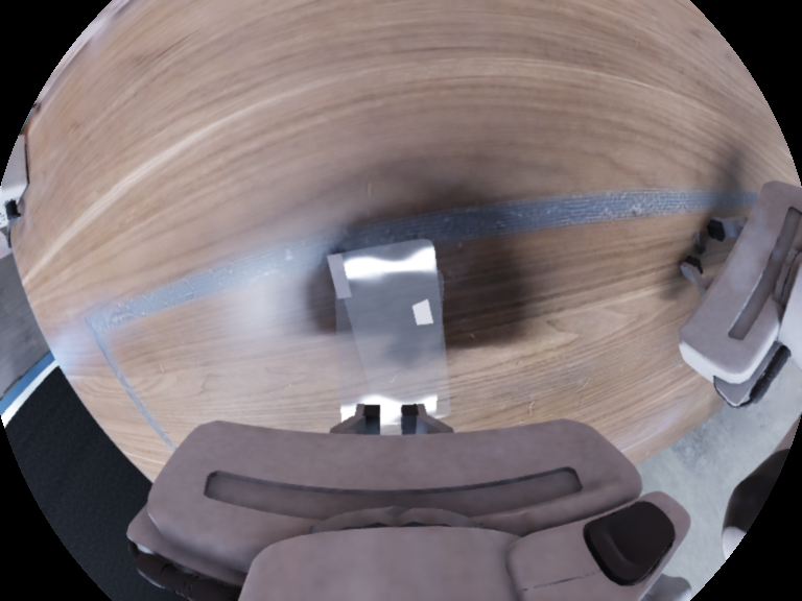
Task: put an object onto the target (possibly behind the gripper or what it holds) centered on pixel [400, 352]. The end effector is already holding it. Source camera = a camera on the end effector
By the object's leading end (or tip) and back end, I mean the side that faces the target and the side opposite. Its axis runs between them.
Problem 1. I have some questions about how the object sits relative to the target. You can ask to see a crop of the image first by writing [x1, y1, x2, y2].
[140, 151, 590, 601]
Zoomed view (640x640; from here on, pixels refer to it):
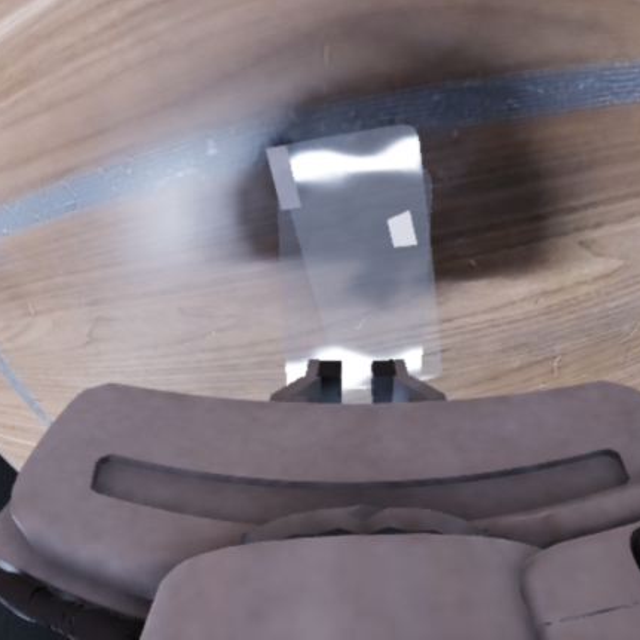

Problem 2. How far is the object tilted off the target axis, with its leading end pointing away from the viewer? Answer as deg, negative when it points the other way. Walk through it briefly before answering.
If it were straight, the object would be seen about 44° from end-on
It's seen about 29° from end-on
Its back end leans 44 - 29 = 15° toward the viewer, so its leading end points away from the viewer
Answer: 15

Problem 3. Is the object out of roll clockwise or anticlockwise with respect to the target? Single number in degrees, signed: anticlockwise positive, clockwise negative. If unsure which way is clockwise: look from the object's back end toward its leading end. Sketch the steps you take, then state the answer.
Across its leading end, its midline runs from (284, 342) to (422, 343)
Matched to the target, that would run from (286, 353) to (421, 332)
So it's rolled about 11° clockwise
Answer: -11

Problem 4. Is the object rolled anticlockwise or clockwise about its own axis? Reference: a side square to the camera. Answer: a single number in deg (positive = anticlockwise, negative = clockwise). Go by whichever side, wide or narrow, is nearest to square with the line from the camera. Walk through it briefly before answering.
Across its leading end, its midline runs from (284, 342) to (422, 343)
Square to the camera, that would run from (284, 343) to (422, 342)
So it's rolled about 1° clockwise
Answer: -1

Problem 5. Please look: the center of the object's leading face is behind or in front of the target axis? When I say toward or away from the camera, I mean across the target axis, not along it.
behind

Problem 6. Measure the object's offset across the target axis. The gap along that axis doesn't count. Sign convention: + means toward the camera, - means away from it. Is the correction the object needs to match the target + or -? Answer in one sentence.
The correction is +.

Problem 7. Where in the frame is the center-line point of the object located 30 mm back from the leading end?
(353, 383)

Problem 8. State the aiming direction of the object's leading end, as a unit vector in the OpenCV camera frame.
[-0.04, -0.18, 0.98]

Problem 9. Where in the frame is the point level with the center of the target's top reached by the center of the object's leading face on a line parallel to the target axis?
(353, 297)

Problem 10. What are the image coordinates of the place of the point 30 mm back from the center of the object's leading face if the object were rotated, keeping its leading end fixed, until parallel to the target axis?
(353, 397)

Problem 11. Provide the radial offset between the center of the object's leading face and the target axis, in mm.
10.9 mm
